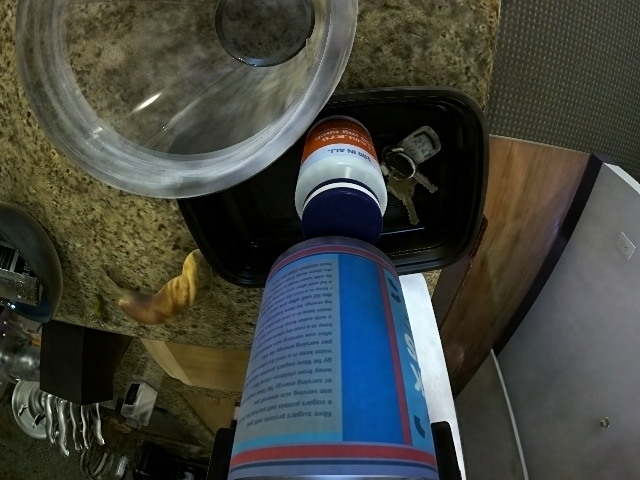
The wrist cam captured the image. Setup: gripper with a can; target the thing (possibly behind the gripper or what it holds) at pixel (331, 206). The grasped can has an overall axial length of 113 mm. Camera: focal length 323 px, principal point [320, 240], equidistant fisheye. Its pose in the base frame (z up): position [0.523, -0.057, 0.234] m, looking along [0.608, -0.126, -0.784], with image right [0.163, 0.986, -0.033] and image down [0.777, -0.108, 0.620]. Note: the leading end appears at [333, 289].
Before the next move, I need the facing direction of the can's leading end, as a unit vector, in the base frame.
[0.06, -0.02, -1.00]
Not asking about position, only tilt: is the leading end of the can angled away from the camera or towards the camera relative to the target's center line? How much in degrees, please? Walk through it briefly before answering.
If it were straight, the can would be seen about 47° from end-on
It's seen about 43° from end-on
Its tail end leans 47 - 43 = 4° towards the camera, so its leading end points away from the camera
Final answer: Away, 4 degrees
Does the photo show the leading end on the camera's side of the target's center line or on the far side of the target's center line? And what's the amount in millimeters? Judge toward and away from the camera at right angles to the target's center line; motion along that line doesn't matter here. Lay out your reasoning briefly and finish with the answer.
Leading end at [333, 289], target at [331, 206]
Gap along the axis ≈ 70.4 mm
Pushed straight in, it lands at [333, 216]
Its miss has a component of 10.5 px away from the camera
Scale that way ≈ 1.18 px/mm
Offset = 10.5 / 1.18 = 8.9 mm
Final answer: Far side, 8.9 mm
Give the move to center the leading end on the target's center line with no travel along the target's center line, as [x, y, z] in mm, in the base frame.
[-8.9, 0.1, 0.0]
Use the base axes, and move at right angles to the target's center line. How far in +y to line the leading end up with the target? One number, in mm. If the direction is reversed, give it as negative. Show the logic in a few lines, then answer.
Move right ≈ -1.2 mm, along [0.14, 0.99, 0.00]
Move away from the camera ≈ -8.8 mm, along [0.99, -0.14, 0.00]
y: -1.2 × 0.99 + -8.8 × -0.14 = 0.0 mm
Final answer: 0.0
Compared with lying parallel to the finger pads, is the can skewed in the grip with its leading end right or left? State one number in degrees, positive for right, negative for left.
0
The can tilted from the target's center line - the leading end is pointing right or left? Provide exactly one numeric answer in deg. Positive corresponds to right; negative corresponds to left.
-1
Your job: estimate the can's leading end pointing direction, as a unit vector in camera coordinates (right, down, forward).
[0.02, -0.57, 0.82]
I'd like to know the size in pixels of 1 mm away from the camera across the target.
1.2
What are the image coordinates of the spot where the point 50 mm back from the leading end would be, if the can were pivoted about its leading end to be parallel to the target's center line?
[332, 370]
